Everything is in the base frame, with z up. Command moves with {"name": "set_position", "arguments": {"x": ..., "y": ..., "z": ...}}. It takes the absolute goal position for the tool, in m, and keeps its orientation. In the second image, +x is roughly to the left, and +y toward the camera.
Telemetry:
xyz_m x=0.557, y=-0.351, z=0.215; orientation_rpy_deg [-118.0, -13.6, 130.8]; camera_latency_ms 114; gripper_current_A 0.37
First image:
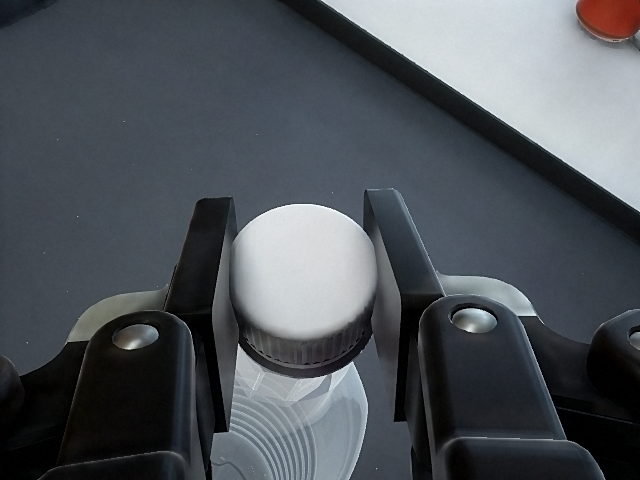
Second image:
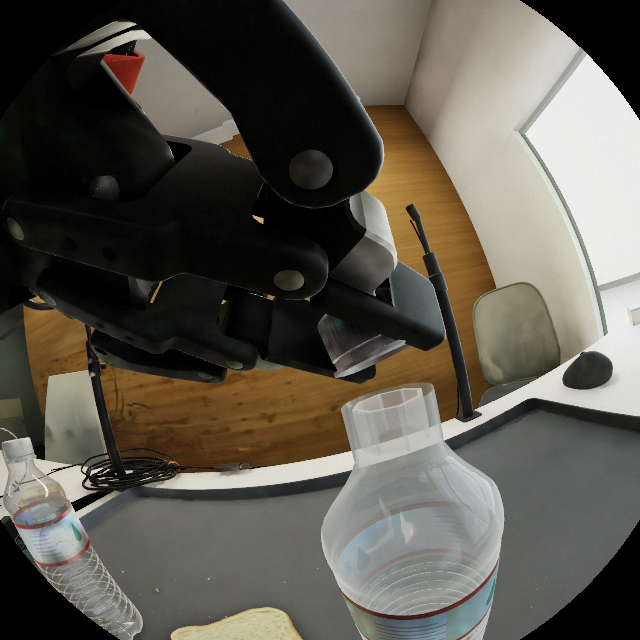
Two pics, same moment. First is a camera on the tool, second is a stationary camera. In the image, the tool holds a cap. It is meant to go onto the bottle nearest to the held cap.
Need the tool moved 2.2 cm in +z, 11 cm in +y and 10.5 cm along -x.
{"name": "set_position", "arguments": {"x": 0.452, "y": -0.241, "z": 0.237}}
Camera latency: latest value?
114 ms
